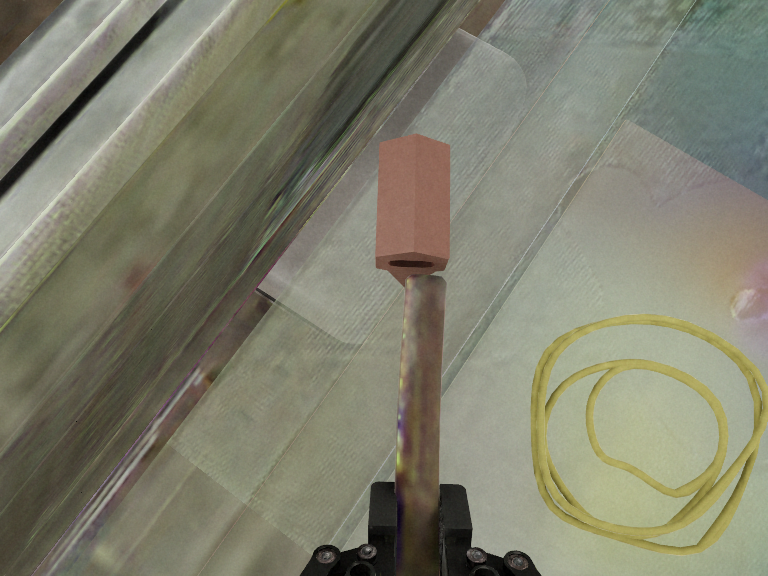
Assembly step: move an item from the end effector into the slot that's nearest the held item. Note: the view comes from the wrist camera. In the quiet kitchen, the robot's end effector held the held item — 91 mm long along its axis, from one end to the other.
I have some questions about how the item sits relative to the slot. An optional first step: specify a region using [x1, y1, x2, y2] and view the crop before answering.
[350, 230, 550, 430]
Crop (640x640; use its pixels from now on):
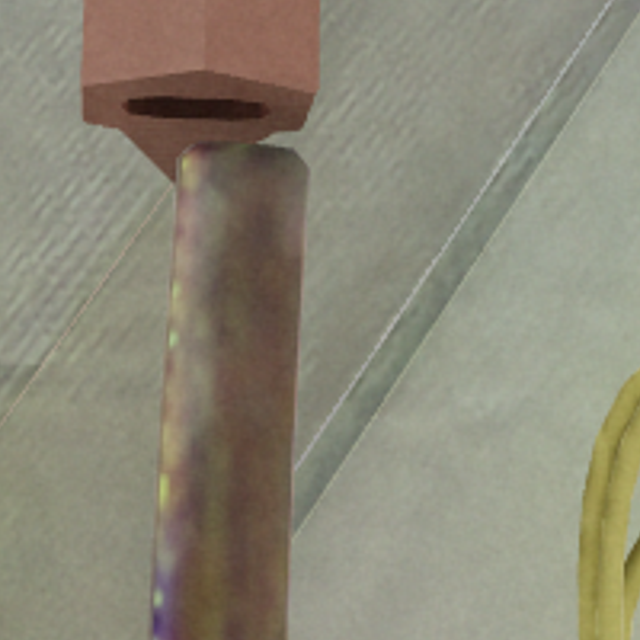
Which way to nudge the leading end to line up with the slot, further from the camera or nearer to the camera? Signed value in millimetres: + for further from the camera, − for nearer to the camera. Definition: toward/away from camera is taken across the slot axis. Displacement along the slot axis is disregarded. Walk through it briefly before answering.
Leading end at (242, 146), slot at (196, 108)
Gap along the axis ≈ 4.3 mm
Pushed straight in, it lands at (243, 105)
Its miss has a component of 4.6 px nearer to the camera
Scale that way ≈ 2.86 px/mm
Offset = 4.6 / 2.86 = 1.6 mm
Final answer: +1.6
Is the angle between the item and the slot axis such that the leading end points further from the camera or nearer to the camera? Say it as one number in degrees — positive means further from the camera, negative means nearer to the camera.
-3
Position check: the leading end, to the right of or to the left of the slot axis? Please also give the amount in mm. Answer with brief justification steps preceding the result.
Leading end at (242, 146), slot at (196, 108)
Gap along the axis ≈ 4.3 mm
Pushed straight in, it lands at (243, 105)
Its miss has a component of 47.0 px to the right
Scale that way ≈ 10.09 px/mm
Offset = 47.0 / 10.09 = 4.7 mm
Final answer: 4.7 mm right
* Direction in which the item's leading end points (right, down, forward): [0.04, -0.98, 0.20]
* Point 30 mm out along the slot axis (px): (189, 409)
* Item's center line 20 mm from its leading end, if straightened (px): (239, 348)
